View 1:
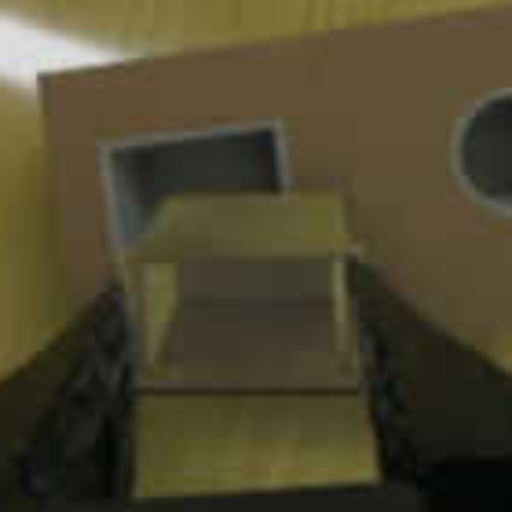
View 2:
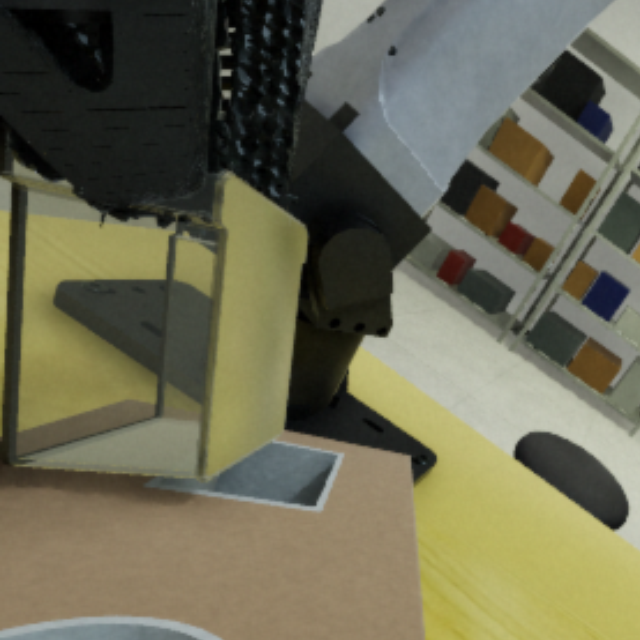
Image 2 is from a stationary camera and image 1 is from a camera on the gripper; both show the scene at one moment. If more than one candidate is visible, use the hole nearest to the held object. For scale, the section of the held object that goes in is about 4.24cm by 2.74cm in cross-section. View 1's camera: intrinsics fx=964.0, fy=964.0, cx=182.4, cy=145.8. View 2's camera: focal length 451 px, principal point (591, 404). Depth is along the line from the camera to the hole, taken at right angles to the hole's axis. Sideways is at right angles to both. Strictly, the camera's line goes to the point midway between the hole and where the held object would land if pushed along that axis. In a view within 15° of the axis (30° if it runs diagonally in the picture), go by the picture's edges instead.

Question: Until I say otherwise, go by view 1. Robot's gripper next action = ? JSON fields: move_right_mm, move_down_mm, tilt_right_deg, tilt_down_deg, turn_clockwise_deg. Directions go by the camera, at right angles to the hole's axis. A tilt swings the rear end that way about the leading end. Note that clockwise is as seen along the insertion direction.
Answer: {"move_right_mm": -15.0, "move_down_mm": -13.1, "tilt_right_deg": -1, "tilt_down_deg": -8, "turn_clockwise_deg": -6}
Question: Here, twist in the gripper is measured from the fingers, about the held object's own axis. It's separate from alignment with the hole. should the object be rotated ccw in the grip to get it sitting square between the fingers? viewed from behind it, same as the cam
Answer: yes
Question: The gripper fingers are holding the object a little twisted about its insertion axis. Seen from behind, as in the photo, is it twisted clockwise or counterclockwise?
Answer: Clockwise
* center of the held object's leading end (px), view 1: (255, 246)
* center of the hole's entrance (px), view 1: (197, 192)
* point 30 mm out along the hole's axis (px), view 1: (182, 203)
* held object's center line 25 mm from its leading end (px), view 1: (250, 277)
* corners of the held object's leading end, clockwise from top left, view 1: (169, 195), (337, 191), (340, 298), (175, 300)
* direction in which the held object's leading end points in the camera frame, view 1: [0.12, -0.17, 0.98]
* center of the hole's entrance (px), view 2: (267, 466)
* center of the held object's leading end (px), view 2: (176, 450)
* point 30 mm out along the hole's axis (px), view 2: (299, 354)
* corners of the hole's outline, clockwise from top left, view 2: (156, 484), (229, 434), (338, 454), (315, 507)
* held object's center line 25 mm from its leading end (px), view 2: (185, 335)
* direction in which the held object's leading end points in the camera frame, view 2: [-0.18, 0.98, 0.11]
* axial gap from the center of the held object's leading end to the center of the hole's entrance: 4.7 mm
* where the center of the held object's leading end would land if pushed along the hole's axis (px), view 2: (170, 470)
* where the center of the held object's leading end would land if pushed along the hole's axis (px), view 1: (256, 244)
